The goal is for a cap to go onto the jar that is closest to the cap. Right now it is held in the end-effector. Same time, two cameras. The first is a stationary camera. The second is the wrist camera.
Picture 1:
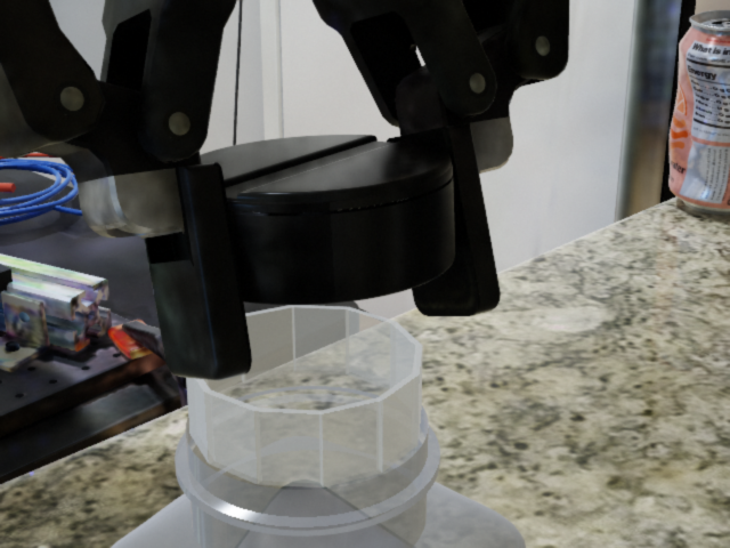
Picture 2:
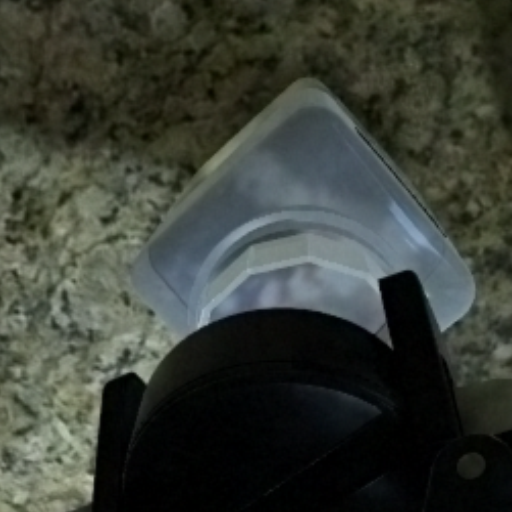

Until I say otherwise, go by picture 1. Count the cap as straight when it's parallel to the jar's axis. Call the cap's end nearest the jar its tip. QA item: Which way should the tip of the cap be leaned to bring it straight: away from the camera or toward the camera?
The tip should be leaned 7° away from the camera.

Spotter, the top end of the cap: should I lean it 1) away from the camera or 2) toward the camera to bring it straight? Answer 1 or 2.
2

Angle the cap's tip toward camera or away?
away

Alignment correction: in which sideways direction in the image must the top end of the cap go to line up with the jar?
Right

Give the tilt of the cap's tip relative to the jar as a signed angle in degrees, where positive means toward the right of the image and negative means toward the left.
+2°

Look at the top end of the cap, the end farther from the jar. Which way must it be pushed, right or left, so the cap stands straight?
Right

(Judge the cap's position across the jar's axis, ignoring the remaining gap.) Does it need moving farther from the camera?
No.

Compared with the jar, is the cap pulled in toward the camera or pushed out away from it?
Pushed out

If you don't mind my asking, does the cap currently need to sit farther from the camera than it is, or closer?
closer

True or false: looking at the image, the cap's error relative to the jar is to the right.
True

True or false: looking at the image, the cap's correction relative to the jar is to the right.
False
